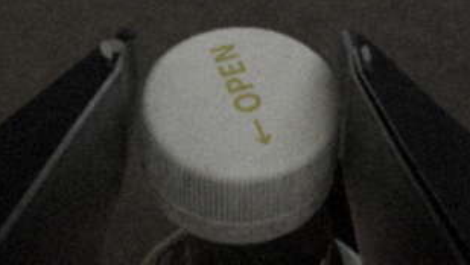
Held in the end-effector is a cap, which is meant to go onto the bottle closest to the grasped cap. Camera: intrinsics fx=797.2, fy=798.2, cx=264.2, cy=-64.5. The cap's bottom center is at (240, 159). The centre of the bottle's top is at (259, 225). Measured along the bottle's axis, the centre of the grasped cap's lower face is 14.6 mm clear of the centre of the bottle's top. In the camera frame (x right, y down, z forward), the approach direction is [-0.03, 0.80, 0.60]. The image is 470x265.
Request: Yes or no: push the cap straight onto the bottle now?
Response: No. Move the cap 3.4 mm right and 2.1 mm towards the camera. Then push it straight on.
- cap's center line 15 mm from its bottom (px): (240, 93)
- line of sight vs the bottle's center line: 33 deg
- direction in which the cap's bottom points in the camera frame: [-0.02, 0.80, 0.60]
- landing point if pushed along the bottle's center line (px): (239, 214)
